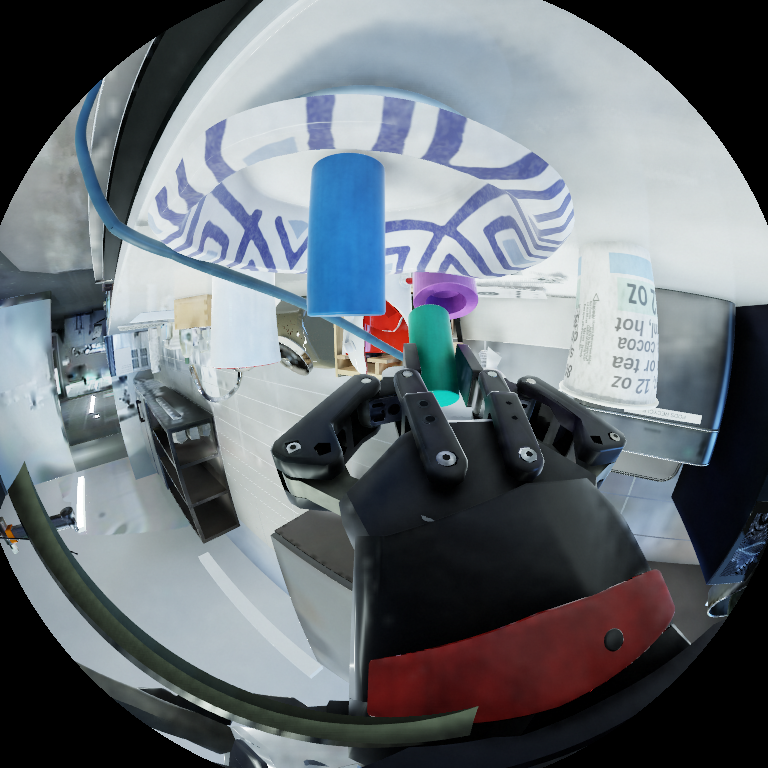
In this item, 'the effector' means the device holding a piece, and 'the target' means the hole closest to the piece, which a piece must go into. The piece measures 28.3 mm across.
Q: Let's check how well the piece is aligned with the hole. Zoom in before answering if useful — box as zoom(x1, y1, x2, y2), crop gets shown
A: zoom(340, 250, 530, 440)
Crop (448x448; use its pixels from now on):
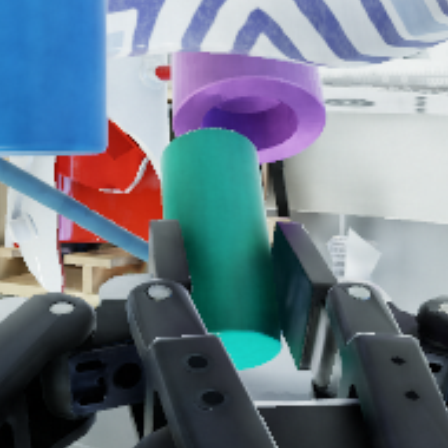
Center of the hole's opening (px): (250, 125)
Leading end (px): (208, 157)
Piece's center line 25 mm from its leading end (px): (215, 230)
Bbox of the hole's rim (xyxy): [201, 96, 298, 151]
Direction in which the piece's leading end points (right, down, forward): [0.00, -0.91, 0.41]
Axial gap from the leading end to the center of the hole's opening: 13.2 mm
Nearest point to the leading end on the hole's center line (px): (252, 162)
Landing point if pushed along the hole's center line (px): (207, 120)
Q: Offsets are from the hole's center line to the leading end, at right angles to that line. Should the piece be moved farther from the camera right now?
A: Yes
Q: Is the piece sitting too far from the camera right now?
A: No
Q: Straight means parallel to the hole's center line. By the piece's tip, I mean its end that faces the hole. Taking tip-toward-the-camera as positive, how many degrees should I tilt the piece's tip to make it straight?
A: 5 degrees
